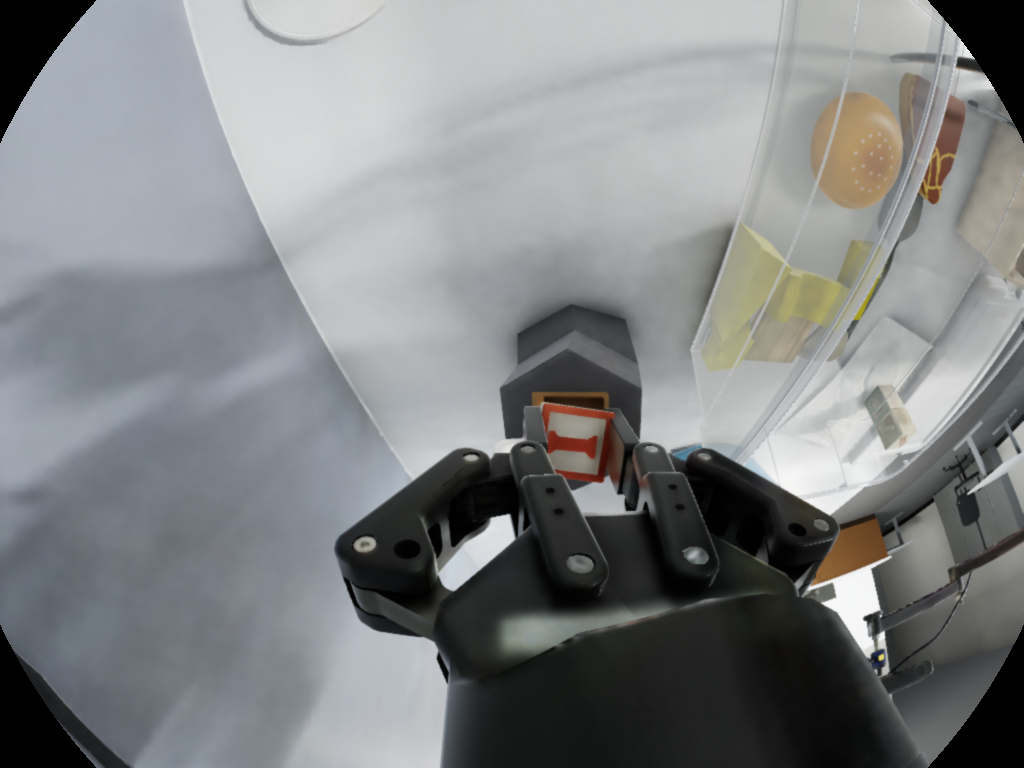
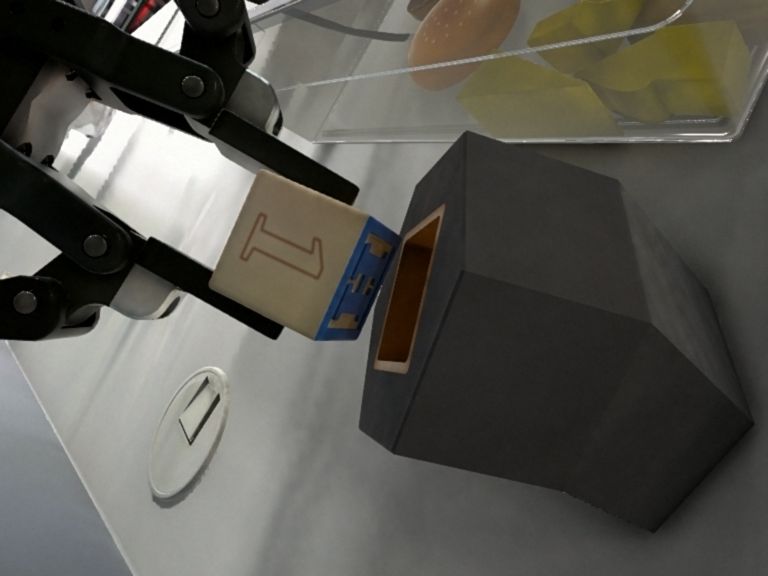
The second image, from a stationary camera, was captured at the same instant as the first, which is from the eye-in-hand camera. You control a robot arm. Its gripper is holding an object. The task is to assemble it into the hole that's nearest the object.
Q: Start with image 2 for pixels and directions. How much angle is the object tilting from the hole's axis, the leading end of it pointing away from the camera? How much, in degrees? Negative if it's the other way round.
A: -26

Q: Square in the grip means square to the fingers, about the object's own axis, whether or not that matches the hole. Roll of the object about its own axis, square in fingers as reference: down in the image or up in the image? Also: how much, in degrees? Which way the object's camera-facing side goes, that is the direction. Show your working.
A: Across its leading end, its midline runs from (338,342) to (390,226)
Square in the fingers, that would run from (335,342) to (391,228)
So it's rolled about 7° down in the image
Answer: down, 7°

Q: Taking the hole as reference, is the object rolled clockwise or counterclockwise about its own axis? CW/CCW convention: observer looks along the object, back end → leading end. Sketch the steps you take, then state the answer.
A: Across its leading end, its midline runs from (338,342) to (390,226)
Matched to the hole, that would run from (334,341) to (392,230)
So it's rolled about 10° clockwise
Answer: clockwise

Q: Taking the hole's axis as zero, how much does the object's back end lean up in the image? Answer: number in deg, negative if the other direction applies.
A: 9

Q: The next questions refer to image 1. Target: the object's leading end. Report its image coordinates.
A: (567,436)

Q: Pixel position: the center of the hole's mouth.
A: (570,426)

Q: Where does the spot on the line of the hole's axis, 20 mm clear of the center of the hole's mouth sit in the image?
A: (565,446)

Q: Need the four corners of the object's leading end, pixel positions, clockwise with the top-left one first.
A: (540,401), (602,410), (593,471), (531,462)

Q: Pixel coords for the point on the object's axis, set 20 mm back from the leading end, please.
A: (571,440)

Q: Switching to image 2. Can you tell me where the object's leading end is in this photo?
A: (364,285)

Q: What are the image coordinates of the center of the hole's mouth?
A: (405,294)

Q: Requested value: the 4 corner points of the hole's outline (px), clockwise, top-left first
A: (404,241), (441,212), (406,362), (376,361)

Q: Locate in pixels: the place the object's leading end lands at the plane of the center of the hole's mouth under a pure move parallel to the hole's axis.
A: (405,296)

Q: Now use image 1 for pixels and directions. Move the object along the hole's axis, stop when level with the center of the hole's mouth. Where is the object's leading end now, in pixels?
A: (569,426)

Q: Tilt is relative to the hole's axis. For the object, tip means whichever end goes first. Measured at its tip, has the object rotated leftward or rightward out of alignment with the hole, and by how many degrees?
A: Leftward, 7°

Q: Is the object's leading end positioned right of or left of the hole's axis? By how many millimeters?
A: left, 0.5 mm
